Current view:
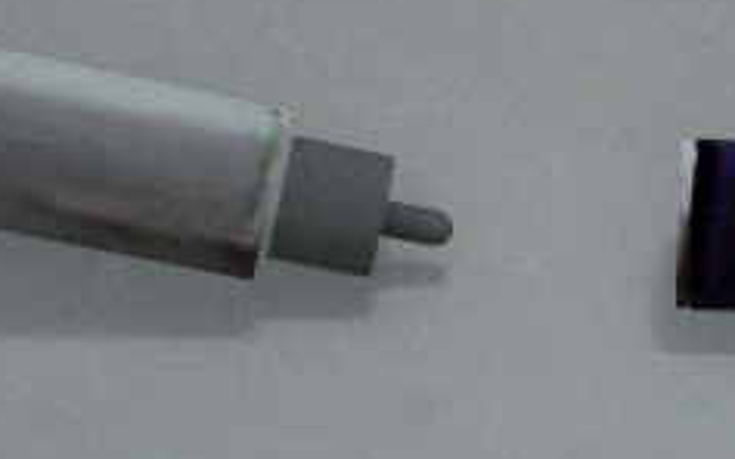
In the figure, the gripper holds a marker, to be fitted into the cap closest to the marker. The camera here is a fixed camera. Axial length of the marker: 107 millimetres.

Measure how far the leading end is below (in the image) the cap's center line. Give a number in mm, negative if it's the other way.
1.4

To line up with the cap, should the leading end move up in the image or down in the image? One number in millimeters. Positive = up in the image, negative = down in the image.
1.4

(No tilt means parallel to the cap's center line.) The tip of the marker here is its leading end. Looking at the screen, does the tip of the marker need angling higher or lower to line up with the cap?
Higher

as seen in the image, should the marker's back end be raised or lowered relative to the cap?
it should be lowered.

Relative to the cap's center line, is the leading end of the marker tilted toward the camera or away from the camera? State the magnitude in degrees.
11.4 degrees away

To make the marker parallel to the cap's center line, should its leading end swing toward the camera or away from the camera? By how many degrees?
11.4 degrees toward
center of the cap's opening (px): [680, 223]
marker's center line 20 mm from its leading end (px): [180, 176]
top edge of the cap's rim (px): [684, 151]
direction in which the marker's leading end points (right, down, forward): [0.94, 0.21, 0.26]
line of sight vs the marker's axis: 85.9 degrees
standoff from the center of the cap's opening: 17.1 mm
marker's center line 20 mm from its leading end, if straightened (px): [181, 219]
